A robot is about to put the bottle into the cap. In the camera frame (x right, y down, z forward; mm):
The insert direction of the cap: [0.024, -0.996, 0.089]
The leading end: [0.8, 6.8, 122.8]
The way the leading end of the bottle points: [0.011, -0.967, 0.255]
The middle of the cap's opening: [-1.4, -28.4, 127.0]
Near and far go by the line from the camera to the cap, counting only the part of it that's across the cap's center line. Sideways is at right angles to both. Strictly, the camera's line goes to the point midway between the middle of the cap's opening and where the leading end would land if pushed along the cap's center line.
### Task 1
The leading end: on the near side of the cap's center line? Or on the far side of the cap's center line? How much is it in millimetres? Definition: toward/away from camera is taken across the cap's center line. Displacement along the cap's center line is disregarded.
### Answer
Near side, 1 mm
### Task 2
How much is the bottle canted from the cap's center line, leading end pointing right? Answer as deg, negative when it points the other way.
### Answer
-0.7
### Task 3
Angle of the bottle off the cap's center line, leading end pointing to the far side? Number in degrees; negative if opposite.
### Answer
9.7
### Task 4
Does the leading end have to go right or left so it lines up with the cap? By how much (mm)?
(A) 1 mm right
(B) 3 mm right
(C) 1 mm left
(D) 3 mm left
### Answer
D
